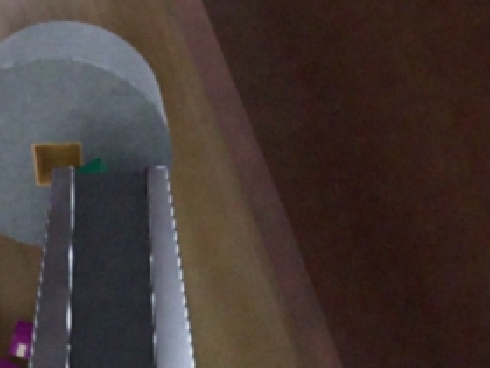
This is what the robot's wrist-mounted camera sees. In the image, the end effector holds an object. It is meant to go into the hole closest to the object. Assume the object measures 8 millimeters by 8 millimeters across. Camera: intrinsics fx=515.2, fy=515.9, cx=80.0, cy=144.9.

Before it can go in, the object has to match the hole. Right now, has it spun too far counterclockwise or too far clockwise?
counterclockwise
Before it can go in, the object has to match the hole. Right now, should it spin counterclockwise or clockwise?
clockwise
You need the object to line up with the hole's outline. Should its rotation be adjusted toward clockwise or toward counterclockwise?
It should be adjusted toward clockwise.
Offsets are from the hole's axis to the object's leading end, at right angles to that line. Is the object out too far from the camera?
Yes
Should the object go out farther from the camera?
No
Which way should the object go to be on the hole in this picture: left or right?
left
